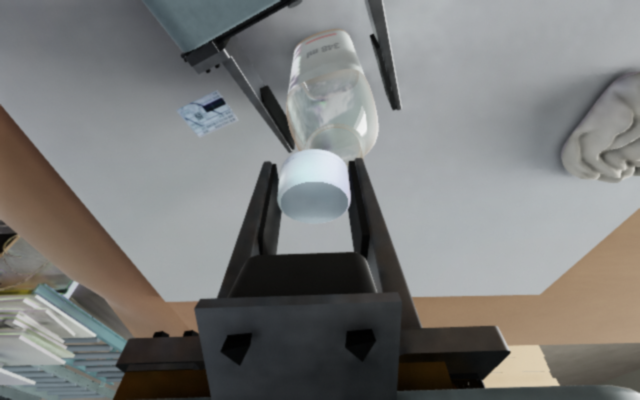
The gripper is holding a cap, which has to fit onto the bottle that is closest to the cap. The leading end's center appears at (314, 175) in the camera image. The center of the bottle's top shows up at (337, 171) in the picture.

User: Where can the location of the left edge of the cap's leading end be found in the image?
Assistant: (280, 177)

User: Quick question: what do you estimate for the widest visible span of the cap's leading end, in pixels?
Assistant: 68

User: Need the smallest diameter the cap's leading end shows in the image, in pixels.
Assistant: 47

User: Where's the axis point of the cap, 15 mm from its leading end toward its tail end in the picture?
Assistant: (314, 196)

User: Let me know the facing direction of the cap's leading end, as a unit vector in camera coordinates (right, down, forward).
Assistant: [-0.02, -0.78, 0.63]

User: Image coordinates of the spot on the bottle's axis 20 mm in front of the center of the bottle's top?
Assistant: (339, 194)

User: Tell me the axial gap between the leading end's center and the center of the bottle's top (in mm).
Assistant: 9

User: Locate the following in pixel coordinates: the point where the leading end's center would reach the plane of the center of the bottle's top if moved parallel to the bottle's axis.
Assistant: (314, 164)

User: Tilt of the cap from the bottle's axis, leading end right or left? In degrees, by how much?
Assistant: 0°

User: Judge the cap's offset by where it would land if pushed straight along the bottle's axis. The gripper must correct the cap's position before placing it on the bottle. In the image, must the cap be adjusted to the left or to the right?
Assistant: To the right

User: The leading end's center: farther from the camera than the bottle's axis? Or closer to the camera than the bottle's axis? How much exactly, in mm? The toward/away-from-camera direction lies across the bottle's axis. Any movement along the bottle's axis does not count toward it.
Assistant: 6 mm closer

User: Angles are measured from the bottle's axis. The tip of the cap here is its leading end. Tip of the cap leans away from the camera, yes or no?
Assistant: No

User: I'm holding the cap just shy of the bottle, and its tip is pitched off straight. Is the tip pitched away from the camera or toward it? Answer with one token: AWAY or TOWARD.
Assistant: TOWARD
